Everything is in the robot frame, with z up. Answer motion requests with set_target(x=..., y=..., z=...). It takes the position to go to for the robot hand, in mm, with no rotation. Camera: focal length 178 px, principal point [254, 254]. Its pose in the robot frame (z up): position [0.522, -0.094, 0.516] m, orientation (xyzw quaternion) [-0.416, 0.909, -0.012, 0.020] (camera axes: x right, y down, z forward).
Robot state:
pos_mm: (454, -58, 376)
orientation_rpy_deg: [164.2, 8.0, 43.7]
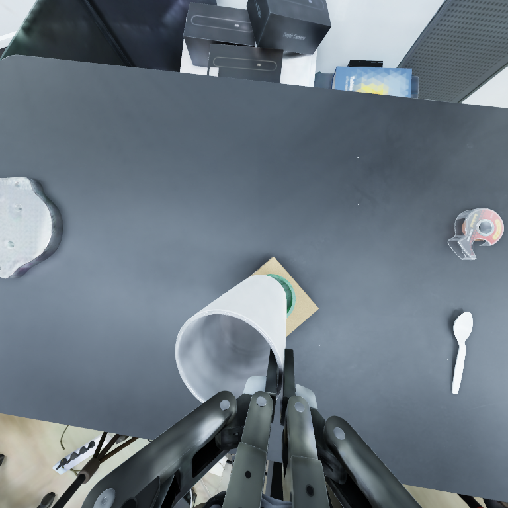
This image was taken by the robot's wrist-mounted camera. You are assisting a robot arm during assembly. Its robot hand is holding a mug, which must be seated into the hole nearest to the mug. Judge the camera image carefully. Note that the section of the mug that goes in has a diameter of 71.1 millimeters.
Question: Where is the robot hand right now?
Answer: (454, -58, 376)
